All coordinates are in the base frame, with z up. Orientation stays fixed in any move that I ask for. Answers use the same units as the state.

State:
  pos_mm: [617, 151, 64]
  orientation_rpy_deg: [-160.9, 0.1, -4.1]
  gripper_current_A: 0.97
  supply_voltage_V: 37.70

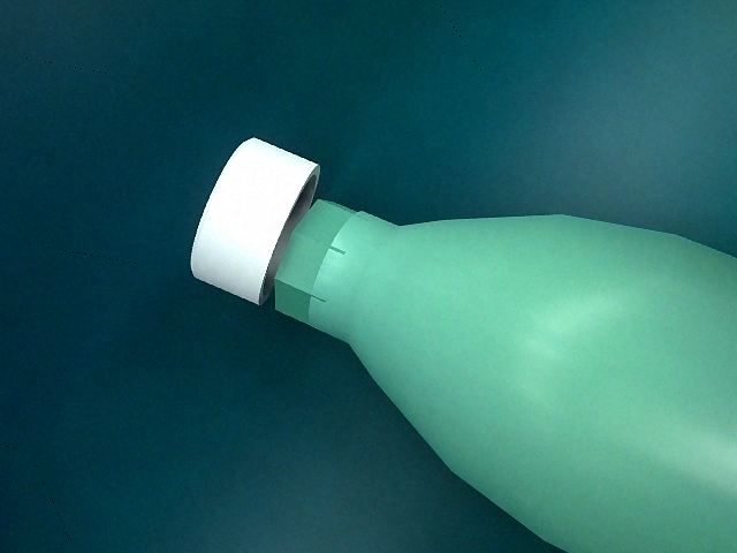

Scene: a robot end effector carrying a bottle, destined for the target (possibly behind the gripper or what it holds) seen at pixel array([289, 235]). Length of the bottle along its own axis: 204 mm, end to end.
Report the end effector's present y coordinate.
151
